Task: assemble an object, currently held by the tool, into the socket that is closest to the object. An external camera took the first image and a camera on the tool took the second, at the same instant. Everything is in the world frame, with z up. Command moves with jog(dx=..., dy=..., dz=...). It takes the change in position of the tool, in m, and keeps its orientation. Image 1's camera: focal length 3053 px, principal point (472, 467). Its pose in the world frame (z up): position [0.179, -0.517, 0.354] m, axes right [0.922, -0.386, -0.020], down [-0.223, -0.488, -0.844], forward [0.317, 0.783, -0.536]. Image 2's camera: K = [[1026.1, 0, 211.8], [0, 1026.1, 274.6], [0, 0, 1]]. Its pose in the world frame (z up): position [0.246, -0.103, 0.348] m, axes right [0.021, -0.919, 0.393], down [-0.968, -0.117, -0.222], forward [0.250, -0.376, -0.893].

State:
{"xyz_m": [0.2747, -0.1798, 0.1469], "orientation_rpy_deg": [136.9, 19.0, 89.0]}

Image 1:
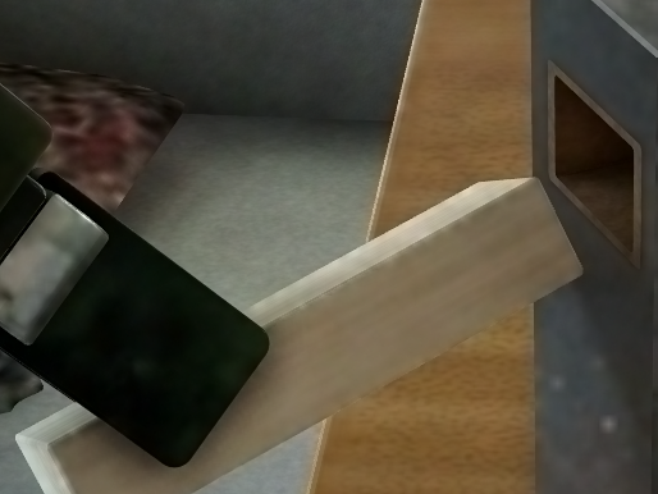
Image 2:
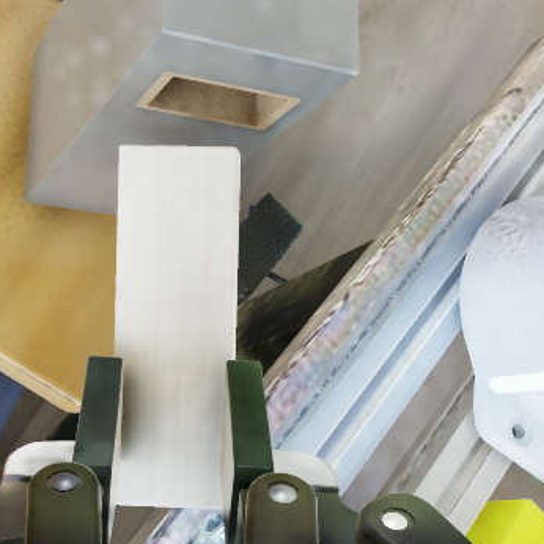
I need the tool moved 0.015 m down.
jog(dx=0.0000, dy=0.0000, dz=-0.0150)
